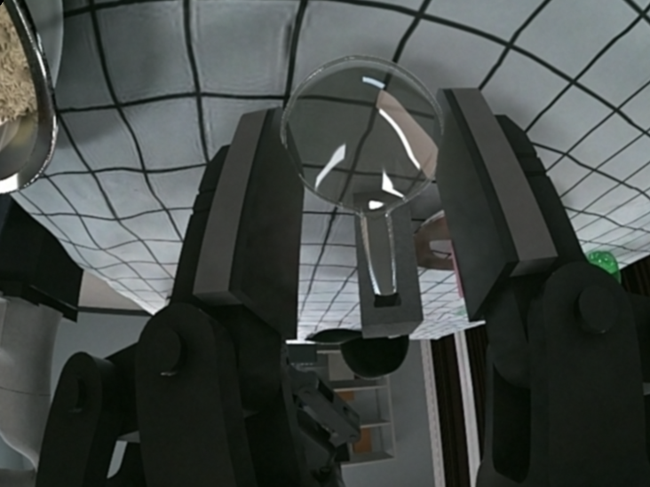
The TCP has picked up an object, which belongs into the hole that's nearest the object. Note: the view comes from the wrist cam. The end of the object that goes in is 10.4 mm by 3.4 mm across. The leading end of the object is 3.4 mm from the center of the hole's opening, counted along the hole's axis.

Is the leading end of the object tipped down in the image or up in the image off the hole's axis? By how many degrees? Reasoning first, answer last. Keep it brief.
Leading end at [385, 292]
50 mm back along its center line: [381, 255]
If it were straight, that would be at [392, 256]
The difference has a component of 0.9 px up in the image
At about 2.56 px/mm, that's 0.9 / 2.56 = 0.4 mm
Its back end leans asin(0.4 / 50) = 0° that way
Answer: 0°

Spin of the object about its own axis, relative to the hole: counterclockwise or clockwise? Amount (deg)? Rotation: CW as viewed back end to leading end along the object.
1° clockwise

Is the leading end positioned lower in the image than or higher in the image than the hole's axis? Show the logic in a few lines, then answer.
Leading end at [385, 292], hole at [387, 300]
Gap along the axis ≈ 3.4 mm
Pushed straight in, it lands at [385, 294]
Its miss has a component of 5.6 px up in the image
Scale that way ≈ 1.87 px/mm
Offset = 5.6 / 1.87 = 3.0 mm
Answer: Higher

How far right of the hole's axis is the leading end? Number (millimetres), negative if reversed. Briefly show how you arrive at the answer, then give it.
Leading end at [385, 292], hole at [387, 300]
Gap along the axis ≈ 3.4 mm
Pushed straight in, it lands at [385, 294]
Its miss has a component of 1.7 px left
Scale that way ≈ 1.93 px/mm
Offset = 1.7 / 1.93 = 0.9 mm
Answer: -0.9
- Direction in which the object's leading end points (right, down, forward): [0.03, 0.34, 0.94]
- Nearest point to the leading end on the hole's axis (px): [387, 298]
